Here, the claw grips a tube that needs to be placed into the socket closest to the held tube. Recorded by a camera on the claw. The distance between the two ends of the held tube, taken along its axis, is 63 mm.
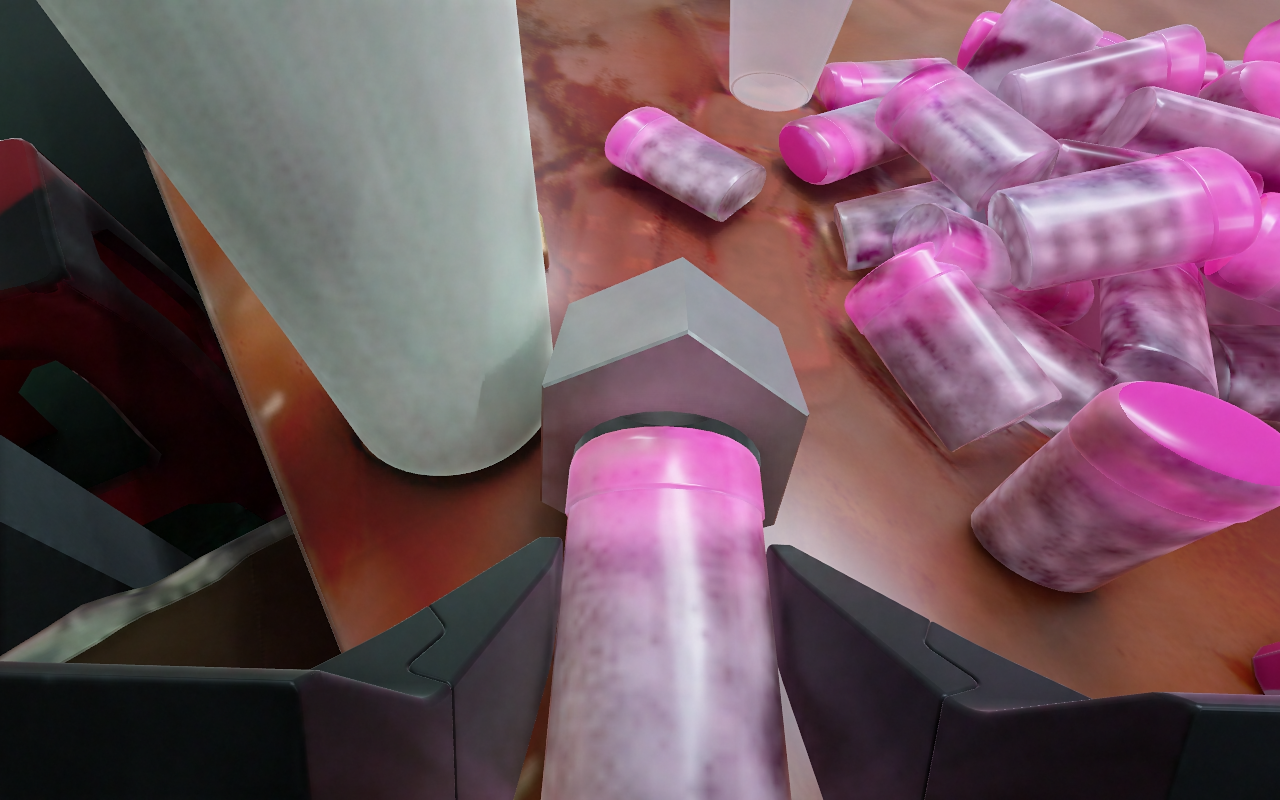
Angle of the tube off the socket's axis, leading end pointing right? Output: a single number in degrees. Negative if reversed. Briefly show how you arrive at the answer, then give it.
Leading end at (664, 449)
50 mm back along its center line: (666, 729)
If it were straight, that would be at (664, 682)
The difference has a component of 1.7 px right
At about 7.05 px/mm, that's 1.7 / 7.05 = 0.2 mm
Its back end leans asin(0.2 / 50) = 0° that way
So: 0
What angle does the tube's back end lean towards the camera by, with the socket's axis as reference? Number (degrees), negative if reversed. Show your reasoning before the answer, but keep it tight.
If it were straight, the tube would be seen about 38° from end-on
It's seen about 58° from end-on
Its back end leans 58 - 38 = 20° away from the camera, so its leading end points towards the camera
So: -20
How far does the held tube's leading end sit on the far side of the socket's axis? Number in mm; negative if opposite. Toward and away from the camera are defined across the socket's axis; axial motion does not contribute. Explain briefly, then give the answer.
Leading end at (664, 449), socket at (666, 461)
Gap along the axis ≈ 4.9 mm
Pushed straight in, it lands at (664, 435)
Its miss has a component of 26.4 px towards the camera
Scale that way ≈ 3.73 px/mm
Offset = 26.4 / 3.73 = 7.1 mm
So: -7.1
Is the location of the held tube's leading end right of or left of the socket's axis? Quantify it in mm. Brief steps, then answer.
Leading end at (664, 449), socket at (666, 461)
Gap along the axis ≈ 4.9 mm
Pushed straight in, it lands at (664, 435)
Its miss has a component of 1.9 px left
Scale that way ≈ 4.71 px/mm
Offset = 1.9 / 4.71 = 0.4 mm
So: Left, 0.4 mm
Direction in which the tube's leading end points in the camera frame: [0.02, -0.80, 0.59]
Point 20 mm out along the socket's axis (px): (666, 528)
